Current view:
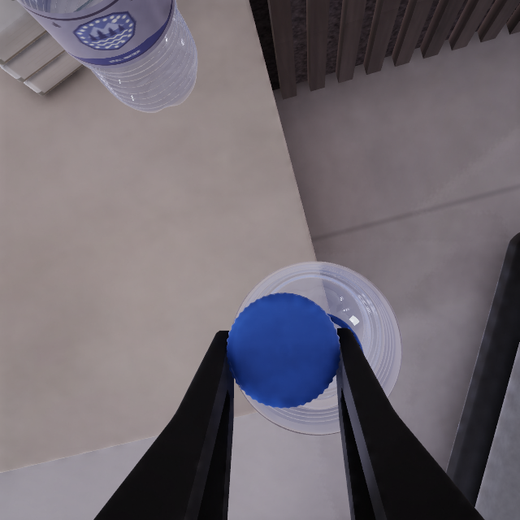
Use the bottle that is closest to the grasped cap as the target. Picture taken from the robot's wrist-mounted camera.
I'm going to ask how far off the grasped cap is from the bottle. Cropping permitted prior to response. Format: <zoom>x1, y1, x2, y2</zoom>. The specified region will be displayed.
<zoom>170, 230, 400, 460</zoom>
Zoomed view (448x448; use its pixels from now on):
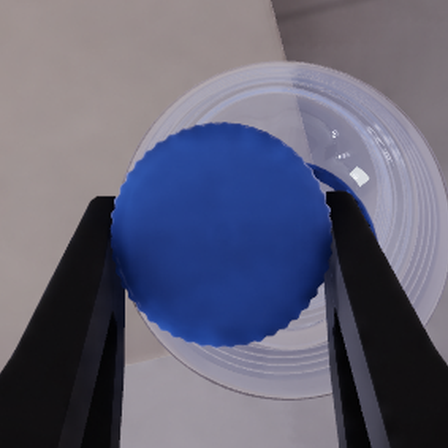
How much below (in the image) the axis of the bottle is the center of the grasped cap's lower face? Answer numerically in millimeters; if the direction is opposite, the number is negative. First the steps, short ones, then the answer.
Leading end at (222,229), bottle at (286,262)
Gap along the axis ≈ 12.0 mm
Pushed straight on, it lands at (225,221)
Its miss has a component of 40.3 px toward the top of the picture
Scale that way ≈ 6.72 px/mm
Offset = 40.3 / 6.72 = 6.0 mm
=> -6.0
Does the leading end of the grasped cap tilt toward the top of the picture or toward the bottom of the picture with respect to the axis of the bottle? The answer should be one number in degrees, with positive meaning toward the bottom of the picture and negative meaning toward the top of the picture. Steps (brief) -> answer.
Leading end at (222,229)
10 mm back along its center line: (220,233)
If it were straight, that would be at (218,237)
The difference has a component of 3.9 px toward the top of the picture
At about 7.8 px/mm, that's 3.9 / 7.8 = 0.5 mm
Its tail end leans asin(0.5 / 10) = 3° that way, so its leading end points toward the bottom of the picture
=> +3
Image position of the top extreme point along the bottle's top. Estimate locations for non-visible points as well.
(285,175)
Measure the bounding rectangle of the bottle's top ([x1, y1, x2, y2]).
[202, 177, 371, 348]
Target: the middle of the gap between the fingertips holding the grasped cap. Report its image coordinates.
(221,217)
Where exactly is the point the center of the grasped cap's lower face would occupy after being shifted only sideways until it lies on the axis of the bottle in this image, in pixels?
(287,273)
